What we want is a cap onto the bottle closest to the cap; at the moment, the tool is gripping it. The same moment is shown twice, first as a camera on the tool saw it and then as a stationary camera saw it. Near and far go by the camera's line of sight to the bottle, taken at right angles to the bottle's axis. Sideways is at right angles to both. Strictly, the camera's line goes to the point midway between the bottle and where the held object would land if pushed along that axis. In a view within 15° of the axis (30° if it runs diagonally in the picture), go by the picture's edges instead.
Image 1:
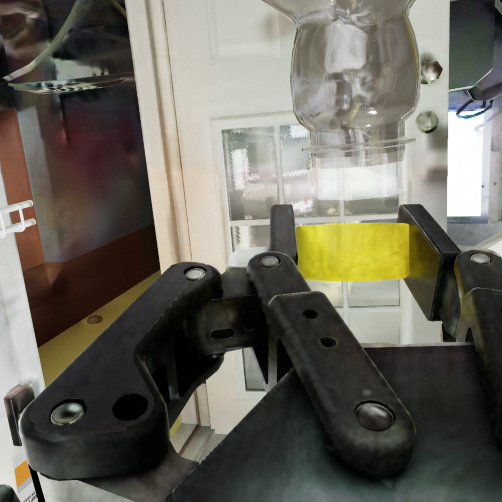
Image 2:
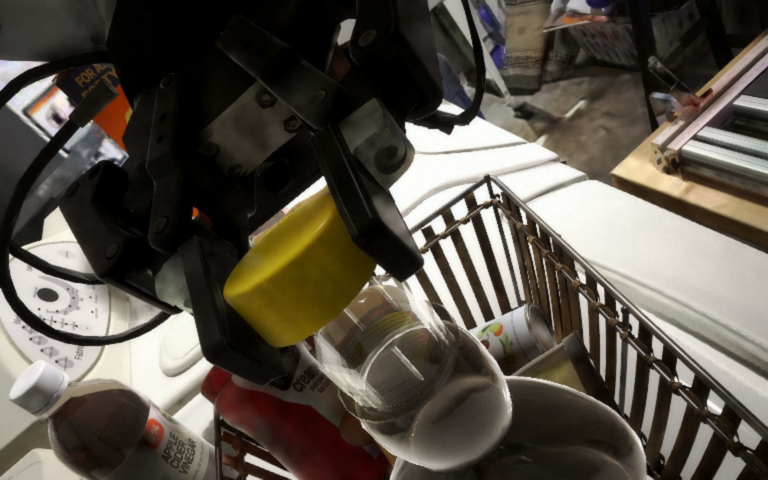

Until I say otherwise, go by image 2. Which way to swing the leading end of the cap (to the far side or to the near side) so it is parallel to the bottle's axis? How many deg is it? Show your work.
Leading end at [323, 292]
10 mm back along its center line: [295, 261]
If it were straight, that would be at [297, 265]
The difference has a component of 5.1 px to the far side
At about 2.16 px/mm, that's 5.1 / 2.16 = 2.4 mm
Its rear end leans asin(2.4 / 10) = 14° that way, so its leading end points to the near side
Final answer: 14 degrees to the far side

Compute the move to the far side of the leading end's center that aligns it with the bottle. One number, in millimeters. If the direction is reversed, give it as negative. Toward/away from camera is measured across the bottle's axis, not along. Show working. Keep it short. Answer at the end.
Image 2: leading end at [323, 292], bottle at [362, 321]
Image 1: leading end at [351, 225], bottle at [358, 193]
Let g be the gap along the axis, d the offset away from image 2's camera, and s the offset to the right in image 2
s ≈ -1.8 mm
In image 2 it looks 11.4 mm out along the axis: 0.79 g + 0.61 d + 0.01 s = 11.4
In image 1 it looks 9.8 mm out along the axis: 0.99 g + 0.14 d + 0.02 s = 9.8
Solving: g = 8.9 mm, d = 7.2 mm
Final answer: -7.2
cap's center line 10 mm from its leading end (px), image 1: [351, 257]
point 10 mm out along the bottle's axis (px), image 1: [360, 224]
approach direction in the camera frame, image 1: [-0.08, -0.97, -0.23]
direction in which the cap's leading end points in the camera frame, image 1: [-0.02, -1.00, -0.01]
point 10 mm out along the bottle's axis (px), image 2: [338, 295]
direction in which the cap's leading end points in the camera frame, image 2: [0.61, 0.72, 0.33]
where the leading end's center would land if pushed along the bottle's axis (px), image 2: [344, 314]
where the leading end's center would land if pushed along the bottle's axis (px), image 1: [349, 197]
